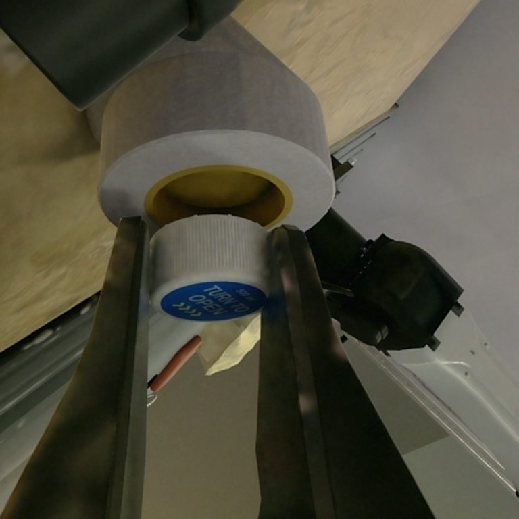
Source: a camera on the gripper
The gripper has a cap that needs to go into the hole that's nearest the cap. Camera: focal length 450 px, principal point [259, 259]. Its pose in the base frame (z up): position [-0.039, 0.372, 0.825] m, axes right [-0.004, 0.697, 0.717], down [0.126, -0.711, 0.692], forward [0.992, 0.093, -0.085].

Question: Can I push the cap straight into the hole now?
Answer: No. Tilt the cap's back end 3.8° away from the camera, pivoting on its leading end. Move the cap 2.4 mm right and 8.5 mm toward the camera. Then guide it straight in.
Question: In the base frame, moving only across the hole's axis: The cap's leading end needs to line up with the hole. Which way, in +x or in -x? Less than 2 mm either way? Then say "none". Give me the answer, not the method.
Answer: -x
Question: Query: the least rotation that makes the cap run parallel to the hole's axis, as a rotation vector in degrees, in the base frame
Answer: [1, 3, 3]
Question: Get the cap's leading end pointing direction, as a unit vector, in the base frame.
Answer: [0.34, 0.61, -0.72]
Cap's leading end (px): [211, 246]
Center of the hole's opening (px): [219, 207]
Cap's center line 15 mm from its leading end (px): [214, 302]
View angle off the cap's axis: 61.1°
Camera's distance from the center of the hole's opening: 10.8 cm
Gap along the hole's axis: 6.0 mm
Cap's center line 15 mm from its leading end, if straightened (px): [213, 303]
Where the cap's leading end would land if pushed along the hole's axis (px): [210, 224]
